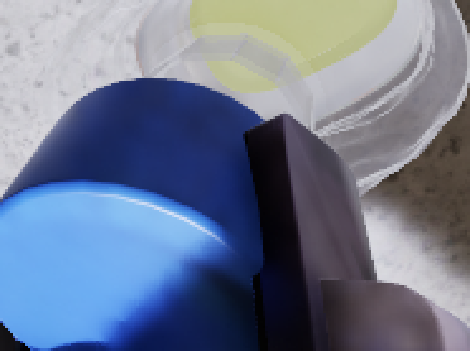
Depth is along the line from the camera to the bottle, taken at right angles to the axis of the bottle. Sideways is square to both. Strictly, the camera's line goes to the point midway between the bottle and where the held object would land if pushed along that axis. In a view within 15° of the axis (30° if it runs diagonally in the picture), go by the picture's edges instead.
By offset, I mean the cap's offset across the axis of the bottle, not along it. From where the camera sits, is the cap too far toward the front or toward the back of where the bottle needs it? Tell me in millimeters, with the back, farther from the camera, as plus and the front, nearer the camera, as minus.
+3 mm
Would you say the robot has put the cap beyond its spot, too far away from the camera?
Yes
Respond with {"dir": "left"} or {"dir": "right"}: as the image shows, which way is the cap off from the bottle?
{"dir": "left"}
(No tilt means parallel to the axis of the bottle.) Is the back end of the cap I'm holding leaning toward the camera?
No.
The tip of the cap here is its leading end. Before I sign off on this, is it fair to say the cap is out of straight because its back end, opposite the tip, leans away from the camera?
Yes
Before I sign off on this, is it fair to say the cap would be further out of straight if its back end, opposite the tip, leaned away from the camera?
Yes
